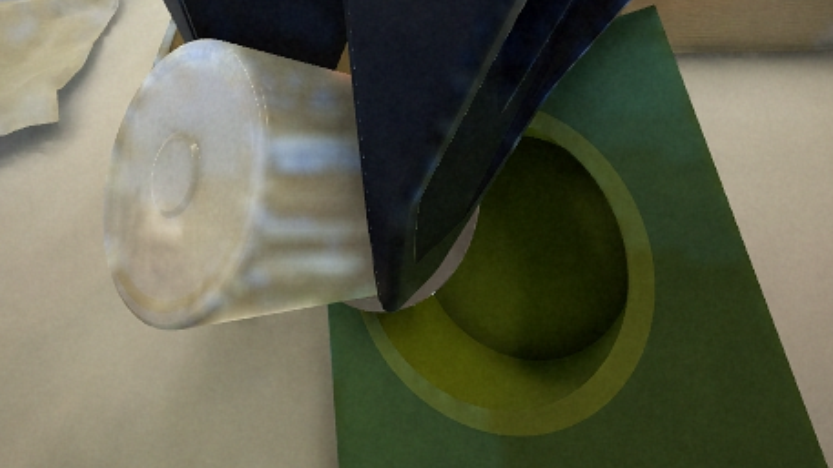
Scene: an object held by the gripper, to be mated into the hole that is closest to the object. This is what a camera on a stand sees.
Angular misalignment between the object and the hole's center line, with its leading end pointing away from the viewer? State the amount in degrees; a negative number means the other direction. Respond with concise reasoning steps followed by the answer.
If it were straight, the object would be seen about 34° from end-on
It's seen about 36° from end-on
Its rear end leans 36 - 34 = 2° away from the viewer, so its leading end points toward the viewer
Answer: -2
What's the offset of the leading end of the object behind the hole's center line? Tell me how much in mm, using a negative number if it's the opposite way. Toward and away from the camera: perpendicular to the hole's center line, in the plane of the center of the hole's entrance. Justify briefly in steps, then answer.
Leading end at [370, 184], hole at [471, 250]
Gap along the axis ≈ 2.6 mm
Pushed straight in, it lands at [377, 184]
Its miss has a component of 90.2 px away from the viewer
Scale that way ≈ 4.29 px/mm
Offset = 90.2 / 4.29 = 21.0 mm
Answer: 21.0
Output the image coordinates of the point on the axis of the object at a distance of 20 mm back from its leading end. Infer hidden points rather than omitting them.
[305, 180]
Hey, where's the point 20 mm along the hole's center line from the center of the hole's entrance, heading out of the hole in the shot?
[423, 262]
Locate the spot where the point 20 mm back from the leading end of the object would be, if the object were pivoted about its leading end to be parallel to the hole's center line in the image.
[307, 179]
